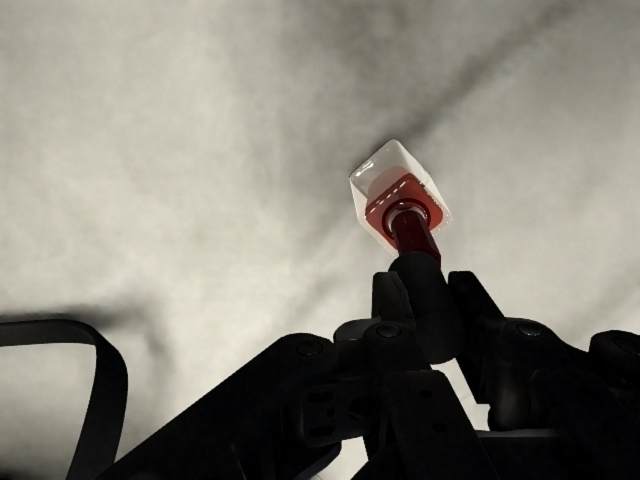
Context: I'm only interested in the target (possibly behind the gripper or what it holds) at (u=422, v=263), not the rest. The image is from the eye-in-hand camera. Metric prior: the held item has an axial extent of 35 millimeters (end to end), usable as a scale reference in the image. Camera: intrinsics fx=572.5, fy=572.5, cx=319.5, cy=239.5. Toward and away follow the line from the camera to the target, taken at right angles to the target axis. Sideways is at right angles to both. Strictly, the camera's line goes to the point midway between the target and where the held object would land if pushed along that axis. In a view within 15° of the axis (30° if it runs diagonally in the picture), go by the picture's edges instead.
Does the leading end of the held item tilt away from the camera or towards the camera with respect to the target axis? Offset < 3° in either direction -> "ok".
ok

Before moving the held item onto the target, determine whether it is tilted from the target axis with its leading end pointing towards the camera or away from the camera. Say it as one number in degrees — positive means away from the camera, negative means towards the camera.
1.0

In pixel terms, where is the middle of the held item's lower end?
(413, 274)

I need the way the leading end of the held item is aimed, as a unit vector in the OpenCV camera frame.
[-0.02, -0.45, 0.89]

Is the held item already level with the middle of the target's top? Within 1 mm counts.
no

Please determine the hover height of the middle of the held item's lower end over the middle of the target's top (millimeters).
4 mm

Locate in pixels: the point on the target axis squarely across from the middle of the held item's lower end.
(425, 270)

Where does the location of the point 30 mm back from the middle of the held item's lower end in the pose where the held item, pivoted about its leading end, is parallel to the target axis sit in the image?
(433, 331)

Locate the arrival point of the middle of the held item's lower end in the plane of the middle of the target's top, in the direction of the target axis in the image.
(411, 267)
